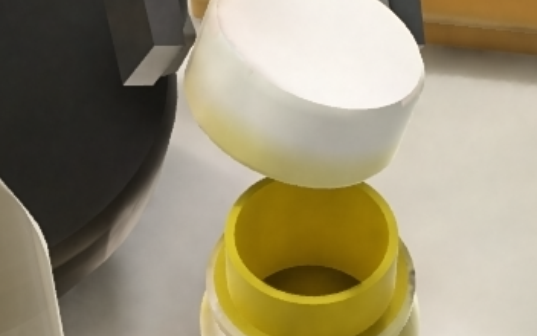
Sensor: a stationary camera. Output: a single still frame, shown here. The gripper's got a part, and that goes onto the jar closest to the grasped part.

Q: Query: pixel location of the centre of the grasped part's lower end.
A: (291, 113)
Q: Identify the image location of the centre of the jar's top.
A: (312, 233)
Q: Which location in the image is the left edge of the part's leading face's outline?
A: (180, 85)
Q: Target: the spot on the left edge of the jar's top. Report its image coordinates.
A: (224, 232)
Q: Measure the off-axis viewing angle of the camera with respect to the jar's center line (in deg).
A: 38 degrees
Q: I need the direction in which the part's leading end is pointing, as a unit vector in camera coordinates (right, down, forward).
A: [-0.35, 0.64, 0.68]
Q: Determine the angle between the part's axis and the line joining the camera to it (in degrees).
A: 53 degrees
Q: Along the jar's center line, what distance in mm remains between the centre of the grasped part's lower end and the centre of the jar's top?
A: 22.3 mm
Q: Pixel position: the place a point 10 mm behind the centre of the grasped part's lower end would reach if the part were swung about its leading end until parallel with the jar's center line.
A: (291, 63)
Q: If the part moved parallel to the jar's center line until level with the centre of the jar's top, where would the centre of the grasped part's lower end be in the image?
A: (291, 213)
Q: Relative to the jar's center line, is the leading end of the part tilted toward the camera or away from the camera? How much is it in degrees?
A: toward, 9 degrees
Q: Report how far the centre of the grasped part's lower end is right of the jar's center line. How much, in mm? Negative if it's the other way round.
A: -3.1
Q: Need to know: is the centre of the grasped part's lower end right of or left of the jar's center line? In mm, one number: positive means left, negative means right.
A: +3.1
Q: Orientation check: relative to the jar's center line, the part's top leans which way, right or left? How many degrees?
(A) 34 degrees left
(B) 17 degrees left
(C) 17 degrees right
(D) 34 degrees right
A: C
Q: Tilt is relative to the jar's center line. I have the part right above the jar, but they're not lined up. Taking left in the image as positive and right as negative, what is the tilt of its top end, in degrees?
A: -17°
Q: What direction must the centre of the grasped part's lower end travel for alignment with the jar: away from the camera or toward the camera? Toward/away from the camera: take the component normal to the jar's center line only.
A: toward
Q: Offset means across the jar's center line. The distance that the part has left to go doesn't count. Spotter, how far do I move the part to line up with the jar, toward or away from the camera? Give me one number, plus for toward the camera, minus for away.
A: +3.8 mm
